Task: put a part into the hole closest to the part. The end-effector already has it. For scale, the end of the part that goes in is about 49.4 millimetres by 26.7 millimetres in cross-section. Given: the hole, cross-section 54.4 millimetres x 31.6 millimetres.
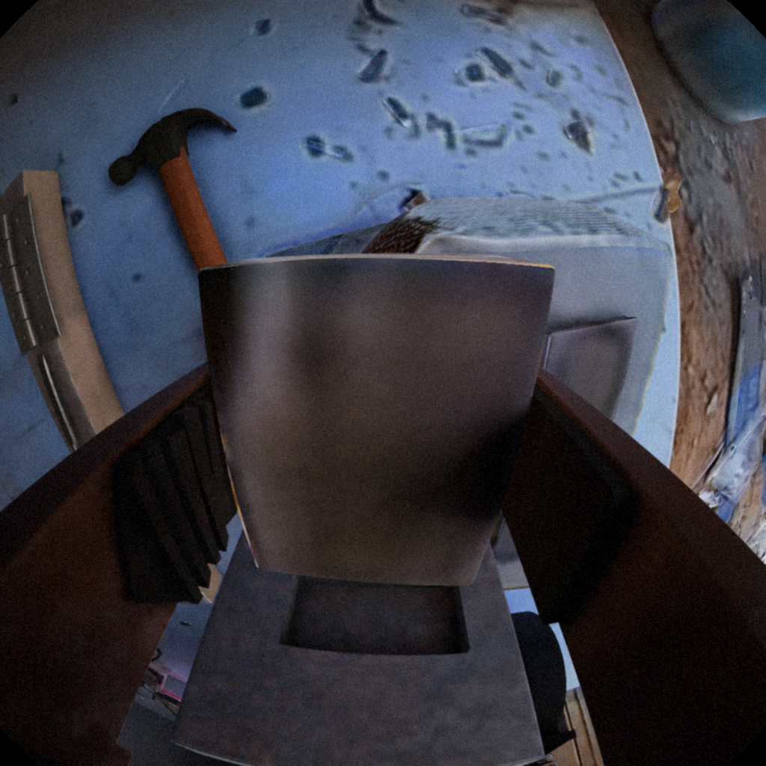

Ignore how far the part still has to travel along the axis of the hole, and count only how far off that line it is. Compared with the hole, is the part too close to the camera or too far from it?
Too far
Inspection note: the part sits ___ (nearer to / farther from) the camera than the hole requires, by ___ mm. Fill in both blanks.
Farther from, 1.7 mm
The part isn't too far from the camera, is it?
Yes, it is.
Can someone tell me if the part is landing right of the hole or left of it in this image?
It's landing left of it.
